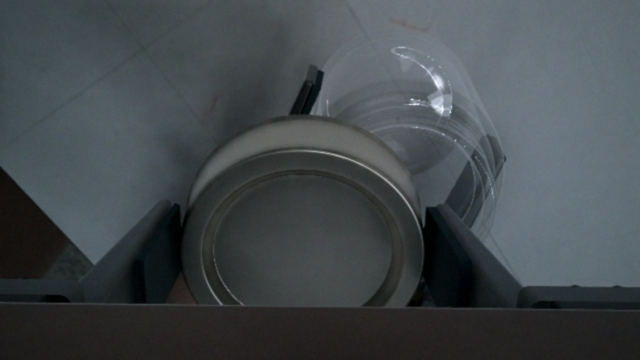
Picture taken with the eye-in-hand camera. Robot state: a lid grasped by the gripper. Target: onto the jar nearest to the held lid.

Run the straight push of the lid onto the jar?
No. Tilt the lid's back end 4.2 degrees left, pivoting on its leading end. Shift the lid 32 mm right. Then push it straight on.

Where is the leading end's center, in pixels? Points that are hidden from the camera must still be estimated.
[303, 223]

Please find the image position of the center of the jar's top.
[403, 209]

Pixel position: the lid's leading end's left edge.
[186, 224]

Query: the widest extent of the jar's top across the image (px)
185

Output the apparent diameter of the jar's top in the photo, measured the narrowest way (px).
159

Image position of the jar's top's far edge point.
[398, 285]

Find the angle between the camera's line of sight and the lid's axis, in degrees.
31.0

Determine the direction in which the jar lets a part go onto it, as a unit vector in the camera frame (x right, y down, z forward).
[0.07, -0.45, 0.89]

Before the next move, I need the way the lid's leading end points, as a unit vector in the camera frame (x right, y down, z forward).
[-0.01, -0.45, 0.89]

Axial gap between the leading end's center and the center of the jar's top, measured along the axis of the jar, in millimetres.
13 mm

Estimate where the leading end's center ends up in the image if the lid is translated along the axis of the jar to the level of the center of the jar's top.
[307, 203]
